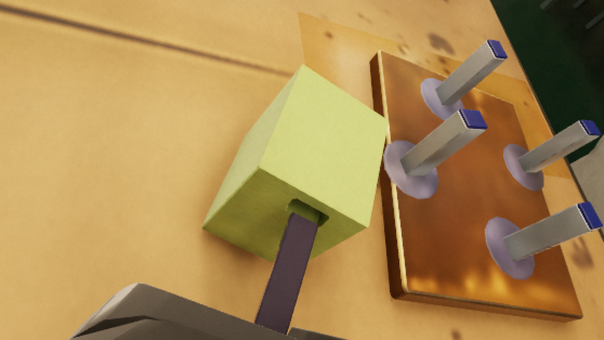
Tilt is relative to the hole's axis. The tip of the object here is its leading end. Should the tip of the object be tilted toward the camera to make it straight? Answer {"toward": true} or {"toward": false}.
{"toward": false}
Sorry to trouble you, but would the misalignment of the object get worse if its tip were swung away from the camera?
No
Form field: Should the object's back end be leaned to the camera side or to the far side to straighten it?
The back end should be leaned 3° to the camera side.
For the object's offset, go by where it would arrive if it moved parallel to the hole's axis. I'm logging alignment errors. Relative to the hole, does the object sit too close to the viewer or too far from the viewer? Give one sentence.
It sits too close to the viewer.
